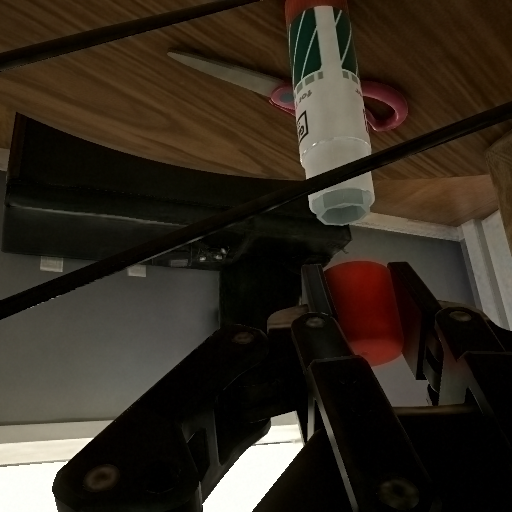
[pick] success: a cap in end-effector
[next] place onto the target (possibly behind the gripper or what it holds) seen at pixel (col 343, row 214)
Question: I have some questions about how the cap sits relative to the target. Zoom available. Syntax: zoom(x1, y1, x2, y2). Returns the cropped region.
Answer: zoom(210, 150, 480, 420)
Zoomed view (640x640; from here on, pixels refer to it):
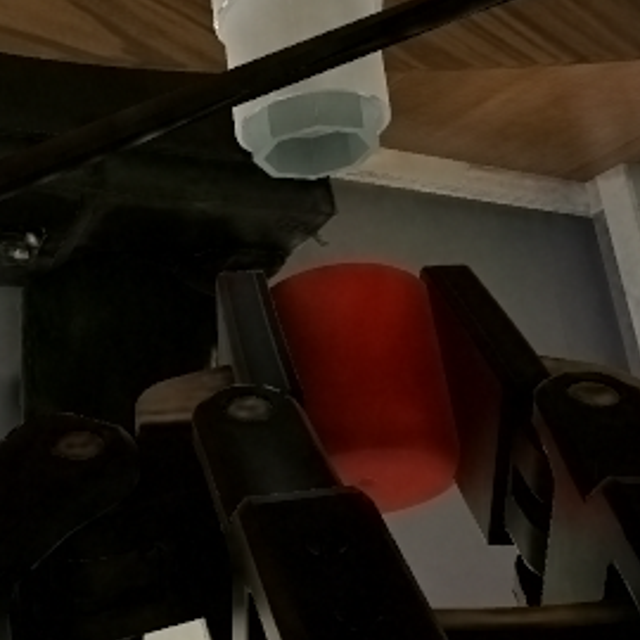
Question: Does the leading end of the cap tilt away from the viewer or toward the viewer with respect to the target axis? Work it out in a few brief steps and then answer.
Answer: If it were straight, the cap would be seen about 73° from end-on
It's seen about 59° from end-on
Its tail end leans 73 - 59 = 14° toward the viewer, so its leading end points away from the viewer
=> Away
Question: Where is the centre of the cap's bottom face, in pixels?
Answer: [338, 312]
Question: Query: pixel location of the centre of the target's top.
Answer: [316, 153]
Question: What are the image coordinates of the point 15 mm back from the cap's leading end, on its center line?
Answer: [354, 405]
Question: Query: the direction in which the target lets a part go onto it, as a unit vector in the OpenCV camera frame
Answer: [-0.06, -0.93, 0.36]
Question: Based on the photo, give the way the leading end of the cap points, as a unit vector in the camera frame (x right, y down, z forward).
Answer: [-0.03, -0.82, 0.57]
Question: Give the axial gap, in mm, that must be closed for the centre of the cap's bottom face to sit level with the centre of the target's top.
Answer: 24.7 mm
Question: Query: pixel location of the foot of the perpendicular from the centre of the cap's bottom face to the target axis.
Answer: [336, 309]
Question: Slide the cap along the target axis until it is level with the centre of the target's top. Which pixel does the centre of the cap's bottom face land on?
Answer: [318, 157]
